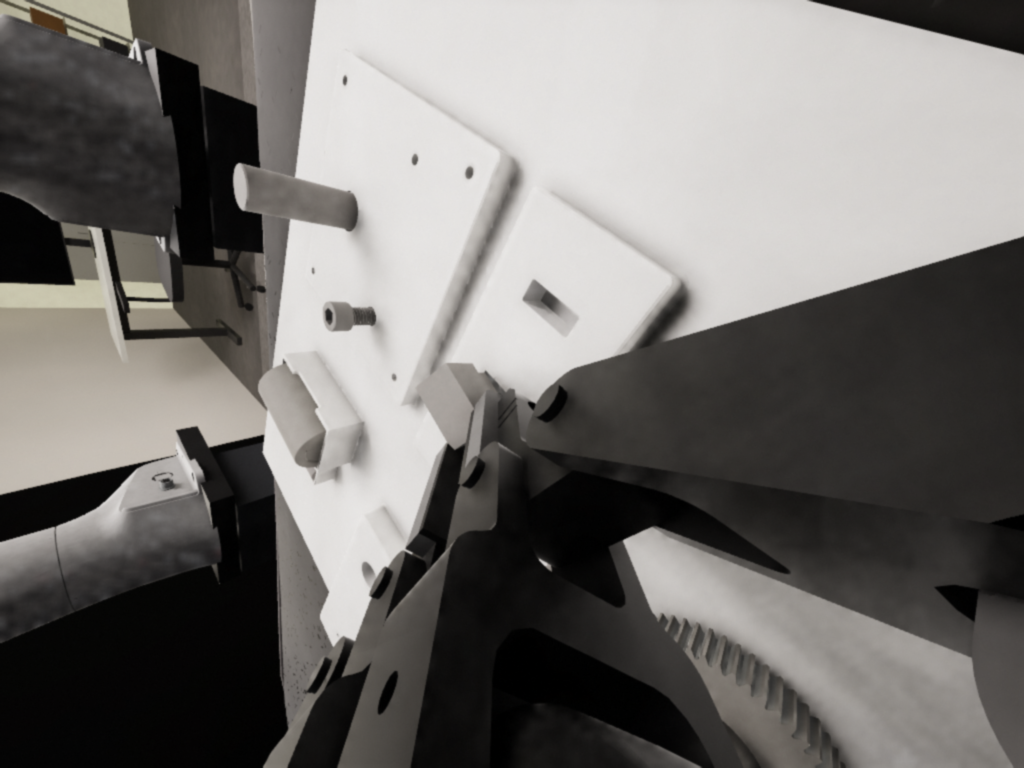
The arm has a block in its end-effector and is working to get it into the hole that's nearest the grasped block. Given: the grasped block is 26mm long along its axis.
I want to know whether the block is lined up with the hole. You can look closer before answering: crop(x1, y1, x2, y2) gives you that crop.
crop(360, 300, 520, 460)
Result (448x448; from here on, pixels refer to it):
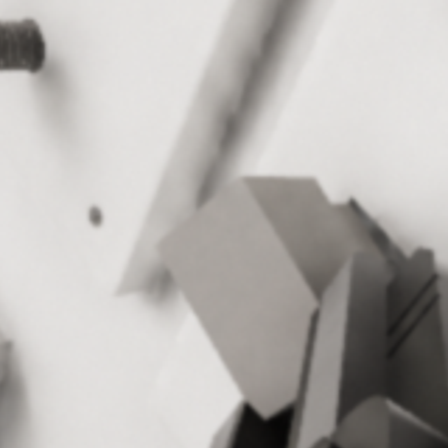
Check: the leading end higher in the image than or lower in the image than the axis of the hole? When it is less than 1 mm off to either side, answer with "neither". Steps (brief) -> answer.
Leading end at (359, 276), hole at (379, 276)
Gap along the axis ≈ 3.3 mm
Pushed straight in, it lands at (377, 271)
Its miss has a component of 4.6 px toward the top of the picture
Scale that way ≈ 8.04 px/mm
Offset = 4.6 / 8.04 = 0.6 mm
So: neither
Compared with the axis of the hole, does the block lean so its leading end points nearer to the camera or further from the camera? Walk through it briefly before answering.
If it were straight, the block would be seen about 45° from end-on
It's seen about 25° from end-on
Its back end leans 45 - 25 = 20° nearer to the camera, so its leading end points further from the camera
So: Further
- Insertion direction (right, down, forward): [0.63, -0.16, 0.76]
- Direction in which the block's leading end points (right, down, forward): [0.35, -0.05, 0.94]
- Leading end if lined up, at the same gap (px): (361, 281)
